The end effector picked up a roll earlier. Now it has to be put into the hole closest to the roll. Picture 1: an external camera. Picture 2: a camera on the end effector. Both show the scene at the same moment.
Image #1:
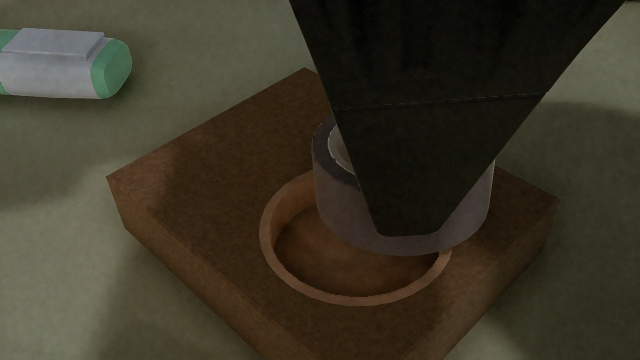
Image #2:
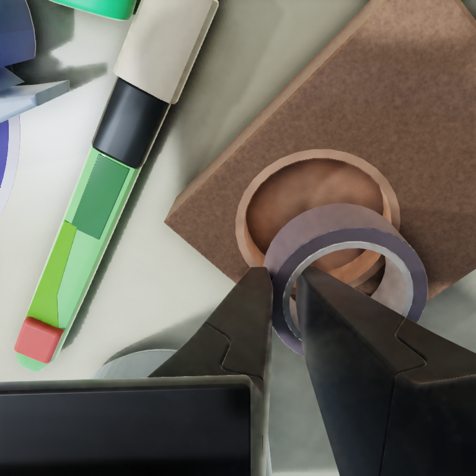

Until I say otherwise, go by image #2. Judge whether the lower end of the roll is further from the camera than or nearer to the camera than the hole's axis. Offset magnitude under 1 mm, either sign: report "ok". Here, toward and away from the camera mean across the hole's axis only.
further

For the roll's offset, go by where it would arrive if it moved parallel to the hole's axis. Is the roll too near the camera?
No

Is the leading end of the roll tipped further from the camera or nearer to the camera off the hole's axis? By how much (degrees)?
further, 1.1°

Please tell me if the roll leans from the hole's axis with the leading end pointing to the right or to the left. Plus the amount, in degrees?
left, 5.8°

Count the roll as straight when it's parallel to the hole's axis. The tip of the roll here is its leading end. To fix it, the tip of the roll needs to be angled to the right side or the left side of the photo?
It needs to be angled to the right side.
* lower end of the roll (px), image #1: (401, 197)
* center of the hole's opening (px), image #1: (355, 225)
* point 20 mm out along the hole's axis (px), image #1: (357, 153)
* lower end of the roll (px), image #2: (333, 269)
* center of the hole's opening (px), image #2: (316, 228)
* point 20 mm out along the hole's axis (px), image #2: (324, 268)
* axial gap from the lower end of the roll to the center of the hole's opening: 4 mm
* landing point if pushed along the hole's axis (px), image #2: (332, 262)
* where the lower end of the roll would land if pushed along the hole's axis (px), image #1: (400, 209)
